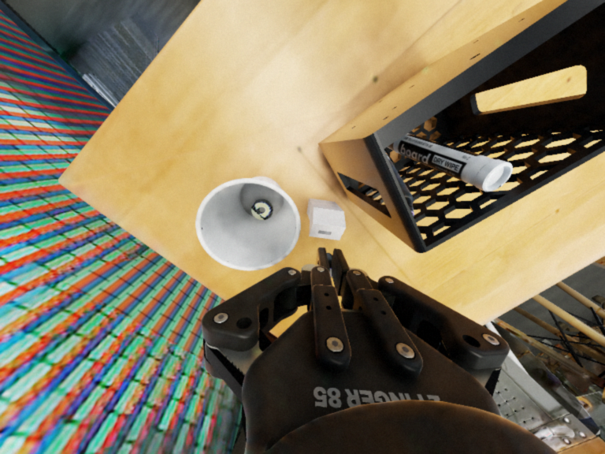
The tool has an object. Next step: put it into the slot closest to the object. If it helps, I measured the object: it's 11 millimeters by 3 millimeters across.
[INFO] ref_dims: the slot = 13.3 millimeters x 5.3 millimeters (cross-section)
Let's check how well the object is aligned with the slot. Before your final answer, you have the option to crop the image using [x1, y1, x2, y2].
[270, 210, 370, 310]
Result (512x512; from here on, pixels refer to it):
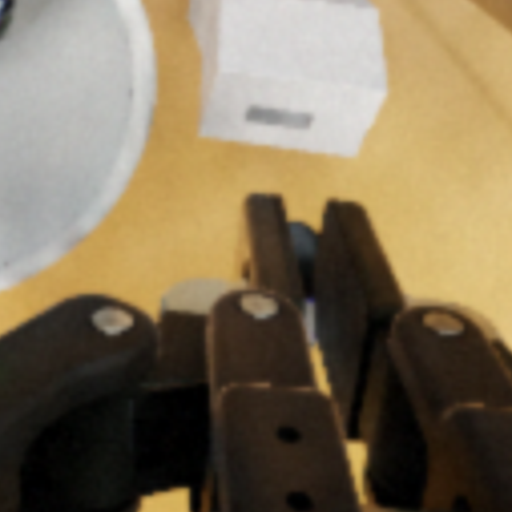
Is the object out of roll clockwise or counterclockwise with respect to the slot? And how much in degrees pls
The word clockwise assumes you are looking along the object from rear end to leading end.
Can't tell exactly from this view: probably between 9 degrees clockwise and 19 degrees counterclockwise. I'd look again from closer, or from another side.
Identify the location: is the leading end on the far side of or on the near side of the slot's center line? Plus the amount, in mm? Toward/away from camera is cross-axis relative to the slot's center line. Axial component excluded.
Near side, 2 mm
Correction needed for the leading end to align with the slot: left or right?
Left
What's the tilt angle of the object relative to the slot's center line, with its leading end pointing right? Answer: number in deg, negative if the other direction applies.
4
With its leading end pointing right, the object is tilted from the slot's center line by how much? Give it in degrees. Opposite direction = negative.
4
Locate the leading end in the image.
[293, 223]
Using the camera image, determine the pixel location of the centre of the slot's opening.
[278, 117]
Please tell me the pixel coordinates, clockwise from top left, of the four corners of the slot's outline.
[248, 105], [314, 114], [307, 130], [243, 121]
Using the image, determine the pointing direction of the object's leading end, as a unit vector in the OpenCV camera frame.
[0.11, -0.81, 0.58]
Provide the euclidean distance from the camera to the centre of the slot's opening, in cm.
19.8 cm
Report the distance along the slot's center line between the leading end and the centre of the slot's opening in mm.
26 mm
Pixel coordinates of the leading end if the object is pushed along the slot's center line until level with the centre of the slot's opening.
[289, 111]
